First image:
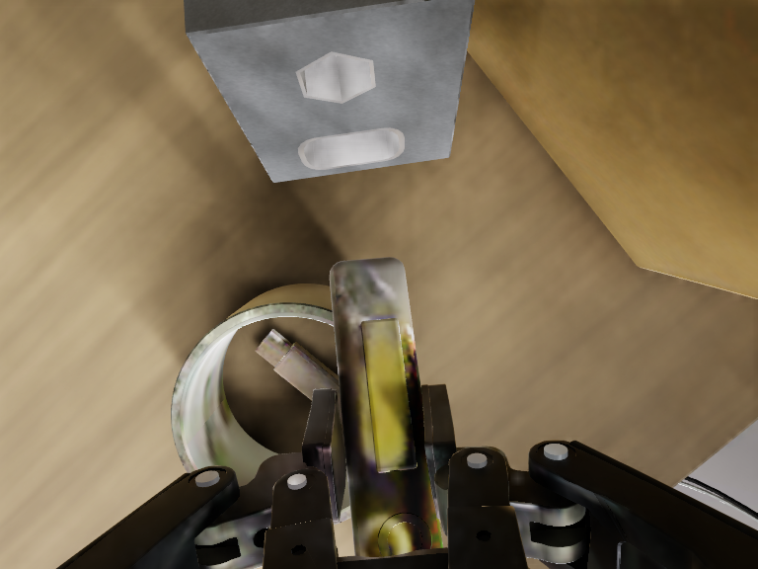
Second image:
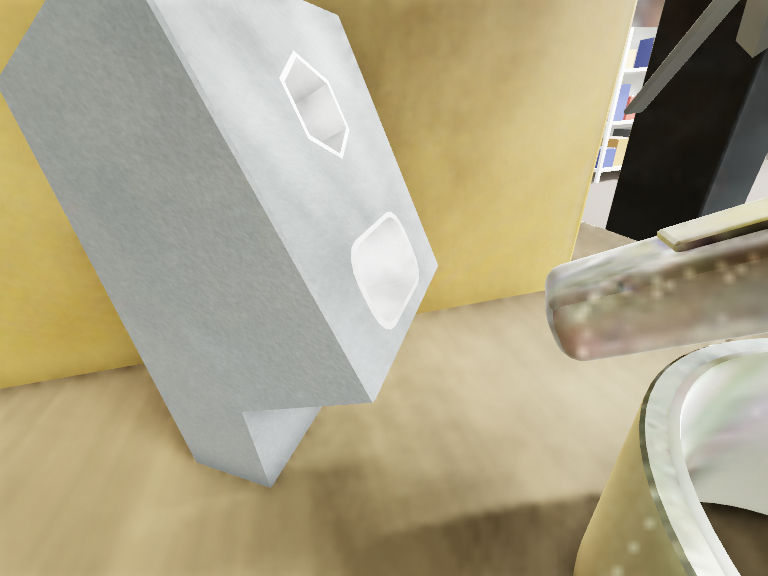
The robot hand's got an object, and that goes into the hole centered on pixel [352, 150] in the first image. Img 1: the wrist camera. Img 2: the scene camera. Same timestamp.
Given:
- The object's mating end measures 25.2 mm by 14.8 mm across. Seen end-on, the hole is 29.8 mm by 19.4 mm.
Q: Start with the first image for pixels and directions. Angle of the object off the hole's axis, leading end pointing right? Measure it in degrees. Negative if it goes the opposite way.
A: +1
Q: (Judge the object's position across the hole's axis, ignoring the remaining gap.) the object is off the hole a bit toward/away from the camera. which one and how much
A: away, 20.3 mm
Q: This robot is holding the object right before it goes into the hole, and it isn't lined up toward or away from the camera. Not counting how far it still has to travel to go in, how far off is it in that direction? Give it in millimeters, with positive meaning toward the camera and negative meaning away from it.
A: -20.3 mm
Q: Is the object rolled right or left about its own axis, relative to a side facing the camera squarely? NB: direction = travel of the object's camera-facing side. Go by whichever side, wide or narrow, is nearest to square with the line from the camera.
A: Right
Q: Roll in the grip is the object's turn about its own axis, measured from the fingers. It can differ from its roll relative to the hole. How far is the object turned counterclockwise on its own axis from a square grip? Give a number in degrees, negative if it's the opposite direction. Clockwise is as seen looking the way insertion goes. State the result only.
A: -8
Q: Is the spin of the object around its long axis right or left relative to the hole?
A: Right
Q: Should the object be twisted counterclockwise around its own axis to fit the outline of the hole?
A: Yes
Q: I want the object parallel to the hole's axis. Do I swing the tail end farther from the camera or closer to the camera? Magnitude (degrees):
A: 5 degrees farther
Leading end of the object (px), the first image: (365,262)
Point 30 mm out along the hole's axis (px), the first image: (363,240)
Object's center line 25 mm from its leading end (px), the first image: (373,334)
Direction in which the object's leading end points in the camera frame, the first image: [-0.11, -0.94, 0.32]
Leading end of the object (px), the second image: (549,313)
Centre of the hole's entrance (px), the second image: (390,265)
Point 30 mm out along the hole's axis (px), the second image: (519,228)
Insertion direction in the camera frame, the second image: [-0.85, 0.22, 0.47]
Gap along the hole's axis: 31.1 mm
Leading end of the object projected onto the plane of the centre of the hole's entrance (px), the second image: (420,335)
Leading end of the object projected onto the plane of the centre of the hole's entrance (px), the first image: (354,177)
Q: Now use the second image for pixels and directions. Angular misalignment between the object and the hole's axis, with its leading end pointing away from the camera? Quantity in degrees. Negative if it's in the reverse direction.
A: +3
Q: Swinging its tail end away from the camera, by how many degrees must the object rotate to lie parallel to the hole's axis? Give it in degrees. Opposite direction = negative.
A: +3
